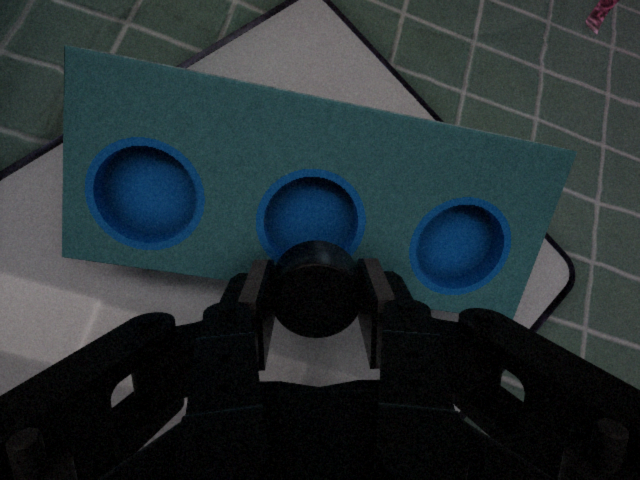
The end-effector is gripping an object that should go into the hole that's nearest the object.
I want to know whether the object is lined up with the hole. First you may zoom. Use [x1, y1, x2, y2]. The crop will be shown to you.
[120, 80, 470, 430]
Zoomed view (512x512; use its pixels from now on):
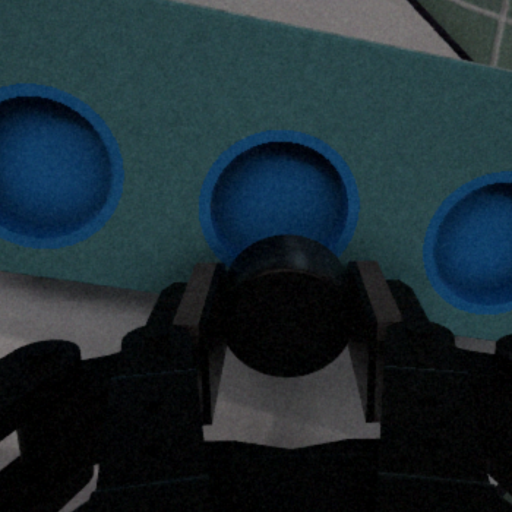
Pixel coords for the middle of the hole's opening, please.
(279, 209)
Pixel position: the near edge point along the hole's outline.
(266, 142)
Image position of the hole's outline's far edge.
(292, 272)
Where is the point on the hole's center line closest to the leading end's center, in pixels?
(281, 215)
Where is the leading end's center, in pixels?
(286, 290)
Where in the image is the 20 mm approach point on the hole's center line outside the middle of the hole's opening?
(286, 238)
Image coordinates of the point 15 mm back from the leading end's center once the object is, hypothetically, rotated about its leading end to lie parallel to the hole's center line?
(291, 317)
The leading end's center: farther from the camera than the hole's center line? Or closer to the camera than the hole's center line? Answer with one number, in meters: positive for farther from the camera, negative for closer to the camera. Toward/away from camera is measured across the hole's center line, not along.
+0.0195
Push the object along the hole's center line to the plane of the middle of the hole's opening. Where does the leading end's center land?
(285, 283)
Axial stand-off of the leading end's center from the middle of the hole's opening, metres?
0.0040 m
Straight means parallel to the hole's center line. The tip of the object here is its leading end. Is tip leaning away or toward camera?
toward
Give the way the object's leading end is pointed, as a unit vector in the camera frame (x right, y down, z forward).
[-0.03, -0.42, 0.91]
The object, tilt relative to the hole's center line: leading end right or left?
right
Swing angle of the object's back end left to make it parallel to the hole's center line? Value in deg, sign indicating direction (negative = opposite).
-4
